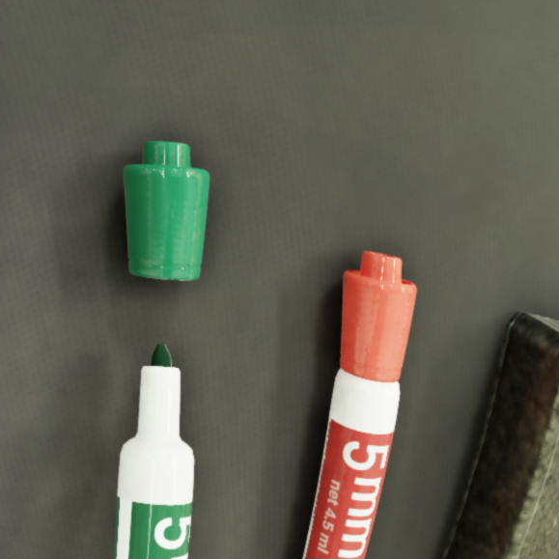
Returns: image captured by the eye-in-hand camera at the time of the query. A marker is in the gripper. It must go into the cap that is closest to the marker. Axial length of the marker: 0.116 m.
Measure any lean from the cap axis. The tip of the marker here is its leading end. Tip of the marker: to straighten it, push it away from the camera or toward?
Toward

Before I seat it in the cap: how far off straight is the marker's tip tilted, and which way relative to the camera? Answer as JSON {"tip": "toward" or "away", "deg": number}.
{"tip": "away", "deg": 16}

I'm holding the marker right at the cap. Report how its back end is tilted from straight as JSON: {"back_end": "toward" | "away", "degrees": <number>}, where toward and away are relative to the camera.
{"back_end": "toward", "degrees": 16}

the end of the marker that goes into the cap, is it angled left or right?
left

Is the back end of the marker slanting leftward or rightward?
It slants rightward.

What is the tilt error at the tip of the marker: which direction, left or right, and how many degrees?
Left, 2°
